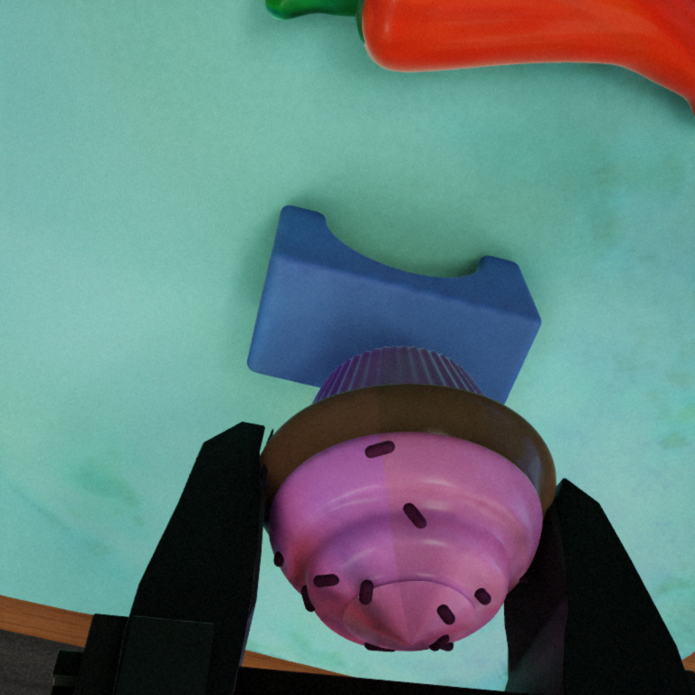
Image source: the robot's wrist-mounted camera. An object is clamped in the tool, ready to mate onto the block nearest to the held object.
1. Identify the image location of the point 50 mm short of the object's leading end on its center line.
[411, 641]
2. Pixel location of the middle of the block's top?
[392, 349]
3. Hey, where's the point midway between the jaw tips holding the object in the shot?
[396, 475]
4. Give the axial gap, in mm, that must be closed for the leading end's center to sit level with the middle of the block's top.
18.7 mm
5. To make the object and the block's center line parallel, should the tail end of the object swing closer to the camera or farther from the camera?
Closer
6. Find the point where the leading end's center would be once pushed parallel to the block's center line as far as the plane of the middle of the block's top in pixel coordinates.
[394, 350]
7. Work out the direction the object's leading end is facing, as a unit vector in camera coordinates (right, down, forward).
[0.01, -0.65, 0.76]
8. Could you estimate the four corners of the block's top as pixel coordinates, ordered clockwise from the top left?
[276, 256], [544, 322], [494, 431], [248, 375]
